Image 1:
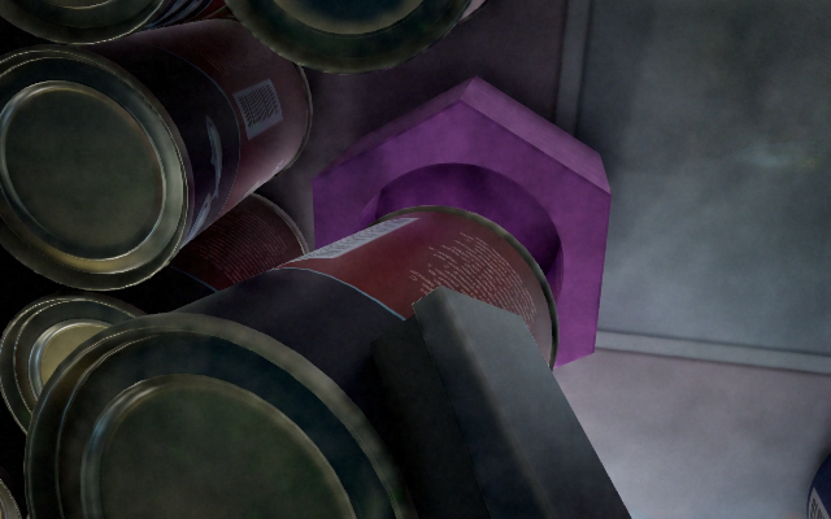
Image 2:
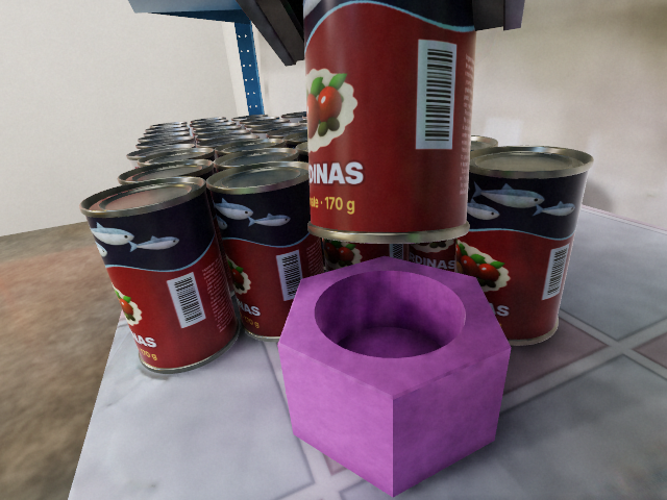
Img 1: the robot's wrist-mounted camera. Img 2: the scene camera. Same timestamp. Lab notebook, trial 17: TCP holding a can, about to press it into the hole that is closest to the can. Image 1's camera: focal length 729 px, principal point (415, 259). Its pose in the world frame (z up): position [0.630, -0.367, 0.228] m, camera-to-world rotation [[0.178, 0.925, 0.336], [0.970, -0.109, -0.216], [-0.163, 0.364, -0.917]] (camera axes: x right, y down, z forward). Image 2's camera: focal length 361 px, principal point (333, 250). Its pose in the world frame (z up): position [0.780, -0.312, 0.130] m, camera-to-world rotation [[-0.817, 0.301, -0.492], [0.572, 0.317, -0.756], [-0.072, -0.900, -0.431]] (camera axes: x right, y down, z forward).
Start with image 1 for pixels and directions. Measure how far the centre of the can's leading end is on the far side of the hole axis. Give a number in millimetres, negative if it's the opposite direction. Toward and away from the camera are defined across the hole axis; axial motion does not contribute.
0

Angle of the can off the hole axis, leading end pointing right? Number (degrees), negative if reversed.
+12.7

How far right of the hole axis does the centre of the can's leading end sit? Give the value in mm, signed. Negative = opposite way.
0

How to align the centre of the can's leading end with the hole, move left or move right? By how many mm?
0 mm

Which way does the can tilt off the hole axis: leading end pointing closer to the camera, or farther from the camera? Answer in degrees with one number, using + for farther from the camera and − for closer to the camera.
+5.3
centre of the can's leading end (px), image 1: (438, 324)
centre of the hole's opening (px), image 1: (454, 267)
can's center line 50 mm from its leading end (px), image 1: (342, 412)
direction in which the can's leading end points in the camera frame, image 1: [0.35, -0.21, 0.91]
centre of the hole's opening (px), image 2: (387, 306)
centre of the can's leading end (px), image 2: (385, 229)
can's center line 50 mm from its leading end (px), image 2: (387, 75)
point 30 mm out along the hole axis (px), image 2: (386, 236)
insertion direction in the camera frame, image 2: [0.07, 0.90, 0.43]
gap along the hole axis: 33 mm
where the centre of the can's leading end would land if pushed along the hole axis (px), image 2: (386, 306)
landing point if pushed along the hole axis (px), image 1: (454, 269)

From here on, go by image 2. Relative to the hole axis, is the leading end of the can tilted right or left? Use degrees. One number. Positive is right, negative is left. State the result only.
-1.1

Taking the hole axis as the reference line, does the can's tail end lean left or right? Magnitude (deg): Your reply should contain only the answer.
right, 1.1°
